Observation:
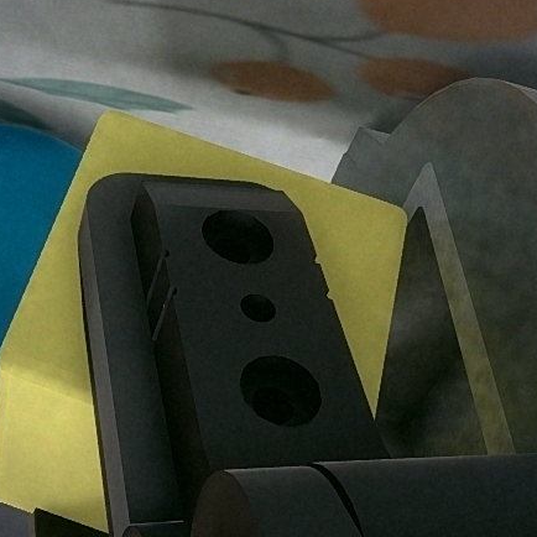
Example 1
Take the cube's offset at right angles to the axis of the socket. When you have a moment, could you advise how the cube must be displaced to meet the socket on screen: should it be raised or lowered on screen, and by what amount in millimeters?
Lowered, 2 mm
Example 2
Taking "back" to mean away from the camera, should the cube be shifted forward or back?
forward
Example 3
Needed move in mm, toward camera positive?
4 mm
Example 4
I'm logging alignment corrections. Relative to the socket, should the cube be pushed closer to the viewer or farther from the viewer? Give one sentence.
It should be pushed closer to the viewer.
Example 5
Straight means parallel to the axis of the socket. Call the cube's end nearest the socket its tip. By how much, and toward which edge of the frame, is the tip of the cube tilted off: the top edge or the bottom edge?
8° toward the bottom edge
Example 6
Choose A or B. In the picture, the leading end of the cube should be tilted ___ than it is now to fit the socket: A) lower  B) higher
B
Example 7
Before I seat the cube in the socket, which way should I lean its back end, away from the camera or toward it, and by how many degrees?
Toward the camera, by 7 degrees.
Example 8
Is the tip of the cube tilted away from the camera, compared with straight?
No
